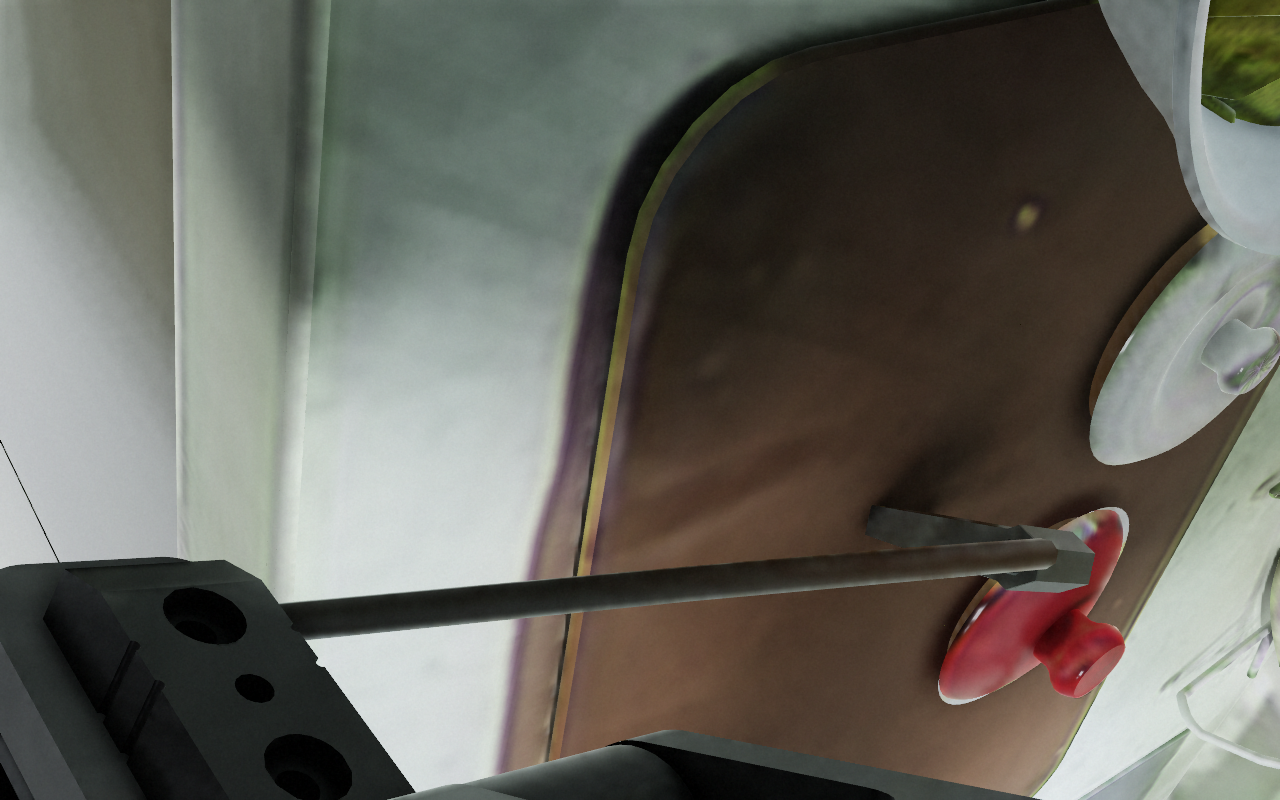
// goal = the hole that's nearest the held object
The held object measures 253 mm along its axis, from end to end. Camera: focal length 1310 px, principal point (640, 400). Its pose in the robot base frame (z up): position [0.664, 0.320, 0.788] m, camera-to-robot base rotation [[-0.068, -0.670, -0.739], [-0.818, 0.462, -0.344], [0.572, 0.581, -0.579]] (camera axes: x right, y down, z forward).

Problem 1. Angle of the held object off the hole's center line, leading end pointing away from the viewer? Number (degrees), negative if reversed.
1
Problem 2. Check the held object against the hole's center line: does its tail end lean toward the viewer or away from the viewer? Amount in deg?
Toward, 1°
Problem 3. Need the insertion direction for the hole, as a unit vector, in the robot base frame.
[-0.69, -0.72, 0.00]
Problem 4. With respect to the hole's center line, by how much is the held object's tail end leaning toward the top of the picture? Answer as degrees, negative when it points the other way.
-4
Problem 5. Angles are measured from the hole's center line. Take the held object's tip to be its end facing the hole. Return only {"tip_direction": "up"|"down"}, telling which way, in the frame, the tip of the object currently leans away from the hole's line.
{"tip_direction": "up"}
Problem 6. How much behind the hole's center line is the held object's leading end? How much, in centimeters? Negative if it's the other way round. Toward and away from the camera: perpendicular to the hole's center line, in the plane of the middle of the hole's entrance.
-0.8
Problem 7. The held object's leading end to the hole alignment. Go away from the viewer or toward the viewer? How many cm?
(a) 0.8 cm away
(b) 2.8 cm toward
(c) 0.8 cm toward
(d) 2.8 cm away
a
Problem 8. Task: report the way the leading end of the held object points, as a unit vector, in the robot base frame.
[-0.65, -0.76, -0.06]
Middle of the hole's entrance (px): (1012, 557)
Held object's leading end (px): (1046, 553)
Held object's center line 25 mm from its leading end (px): (997, 557)
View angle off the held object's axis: 22°
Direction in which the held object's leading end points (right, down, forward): [0.63, 0.05, 0.78]
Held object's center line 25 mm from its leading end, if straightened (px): (996, 547)
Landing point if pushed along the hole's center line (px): (1049, 553)
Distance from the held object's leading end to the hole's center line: 0.8 cm
